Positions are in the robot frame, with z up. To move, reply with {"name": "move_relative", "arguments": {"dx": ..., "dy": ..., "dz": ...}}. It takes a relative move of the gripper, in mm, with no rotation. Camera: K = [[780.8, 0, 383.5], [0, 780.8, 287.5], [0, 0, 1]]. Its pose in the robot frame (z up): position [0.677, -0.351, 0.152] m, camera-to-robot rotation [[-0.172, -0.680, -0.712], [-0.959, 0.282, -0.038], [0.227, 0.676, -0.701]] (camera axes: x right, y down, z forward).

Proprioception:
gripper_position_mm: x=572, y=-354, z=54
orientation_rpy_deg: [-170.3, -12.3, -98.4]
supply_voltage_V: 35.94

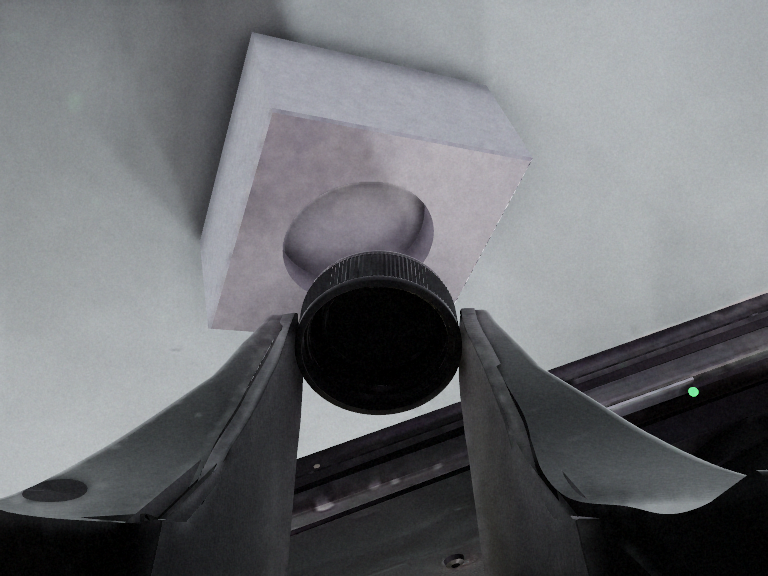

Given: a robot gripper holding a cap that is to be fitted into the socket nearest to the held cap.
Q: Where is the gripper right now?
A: x=572, y=-354, z=54
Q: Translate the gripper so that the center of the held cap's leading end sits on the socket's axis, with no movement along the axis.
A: {"name": "move_relative", "arguments": {"dx": 2, "dy": 0, "dz": 0}}
